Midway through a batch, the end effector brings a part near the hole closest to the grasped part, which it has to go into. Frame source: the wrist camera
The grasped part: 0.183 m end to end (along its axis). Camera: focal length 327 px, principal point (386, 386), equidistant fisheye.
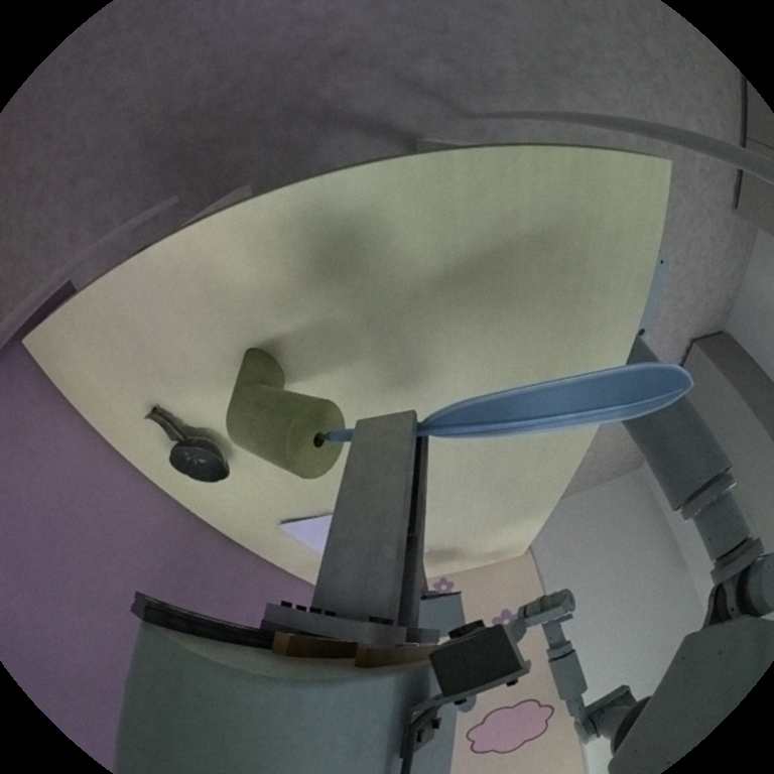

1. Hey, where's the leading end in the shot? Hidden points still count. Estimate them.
(319, 437)

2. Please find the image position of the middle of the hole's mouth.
(319, 440)

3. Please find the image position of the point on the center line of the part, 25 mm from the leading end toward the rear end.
(357, 434)

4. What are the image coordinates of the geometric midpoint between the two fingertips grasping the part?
(392, 428)

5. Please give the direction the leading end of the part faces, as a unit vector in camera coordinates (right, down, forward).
[-0.88, 0.15, 0.45]

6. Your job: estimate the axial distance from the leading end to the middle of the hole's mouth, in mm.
1.4

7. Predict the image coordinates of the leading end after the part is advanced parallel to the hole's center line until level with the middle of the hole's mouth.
(317, 436)

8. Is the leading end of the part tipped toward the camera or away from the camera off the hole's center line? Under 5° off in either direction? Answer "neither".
neither

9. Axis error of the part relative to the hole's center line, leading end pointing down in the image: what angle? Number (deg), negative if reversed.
17

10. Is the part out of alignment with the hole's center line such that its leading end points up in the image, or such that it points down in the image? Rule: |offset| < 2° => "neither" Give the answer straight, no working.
down

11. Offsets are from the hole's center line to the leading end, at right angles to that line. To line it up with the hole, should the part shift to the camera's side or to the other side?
the other side

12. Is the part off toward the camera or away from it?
toward
